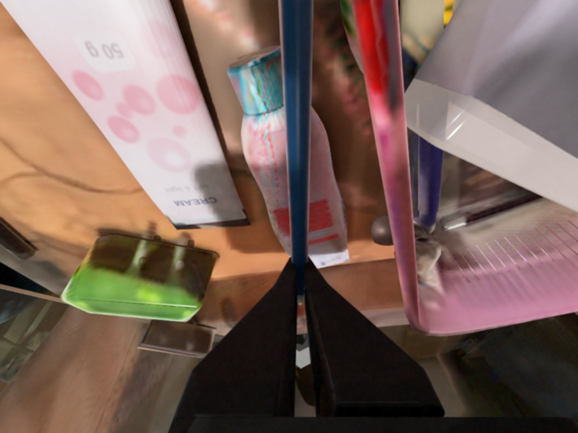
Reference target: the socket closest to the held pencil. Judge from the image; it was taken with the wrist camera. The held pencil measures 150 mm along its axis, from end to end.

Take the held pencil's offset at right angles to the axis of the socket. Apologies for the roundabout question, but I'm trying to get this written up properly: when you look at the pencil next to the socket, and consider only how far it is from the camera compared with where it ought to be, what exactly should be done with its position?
Move it farther from the camera
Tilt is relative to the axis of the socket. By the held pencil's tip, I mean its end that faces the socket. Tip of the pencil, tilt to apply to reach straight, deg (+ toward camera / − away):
-3°
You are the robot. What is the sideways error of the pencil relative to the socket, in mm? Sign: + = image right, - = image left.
+1.6 mm
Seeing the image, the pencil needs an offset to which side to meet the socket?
The left
